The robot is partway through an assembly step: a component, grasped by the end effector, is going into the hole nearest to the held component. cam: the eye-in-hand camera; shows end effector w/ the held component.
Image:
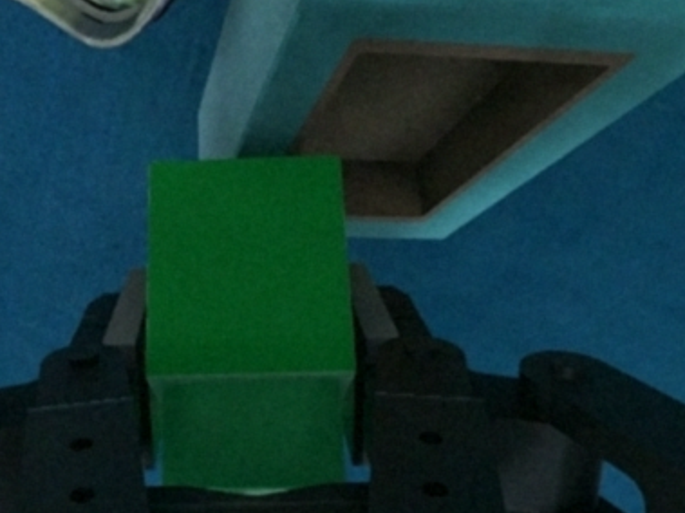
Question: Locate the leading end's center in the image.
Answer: [245, 231]

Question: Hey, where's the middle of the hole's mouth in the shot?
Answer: [398, 155]

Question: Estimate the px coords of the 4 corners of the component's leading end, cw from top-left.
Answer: [148, 160], [340, 154], [313, 281], [179, 284]

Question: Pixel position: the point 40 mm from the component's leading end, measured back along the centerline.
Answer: [251, 438]

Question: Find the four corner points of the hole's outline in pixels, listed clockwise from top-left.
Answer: [359, 51], [612, 65], [421, 217], [259, 213]

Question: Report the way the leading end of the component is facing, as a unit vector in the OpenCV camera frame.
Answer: [-0.01, -0.94, 0.33]

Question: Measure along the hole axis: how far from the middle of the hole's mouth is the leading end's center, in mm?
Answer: 5.4 mm

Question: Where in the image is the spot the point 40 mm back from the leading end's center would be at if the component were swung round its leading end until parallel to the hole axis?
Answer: [251, 440]

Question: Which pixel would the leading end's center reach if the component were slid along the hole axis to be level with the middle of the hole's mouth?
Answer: [244, 205]

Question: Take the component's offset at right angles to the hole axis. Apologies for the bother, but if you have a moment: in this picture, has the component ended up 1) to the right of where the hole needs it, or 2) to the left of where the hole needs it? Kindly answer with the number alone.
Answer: 2

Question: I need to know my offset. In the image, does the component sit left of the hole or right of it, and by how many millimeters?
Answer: Left of it, 28.0 mm

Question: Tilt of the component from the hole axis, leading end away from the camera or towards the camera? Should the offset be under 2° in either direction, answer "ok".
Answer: away

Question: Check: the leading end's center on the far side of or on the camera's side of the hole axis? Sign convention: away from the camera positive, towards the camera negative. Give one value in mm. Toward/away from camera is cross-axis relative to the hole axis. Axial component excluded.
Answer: 21.1

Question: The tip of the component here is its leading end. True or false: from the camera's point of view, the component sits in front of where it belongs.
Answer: False

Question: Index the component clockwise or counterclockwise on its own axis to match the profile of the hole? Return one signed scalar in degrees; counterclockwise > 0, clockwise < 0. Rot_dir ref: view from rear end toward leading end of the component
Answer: -10.4

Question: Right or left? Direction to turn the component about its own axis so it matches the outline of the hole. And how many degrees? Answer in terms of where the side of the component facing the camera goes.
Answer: right, 10.4°
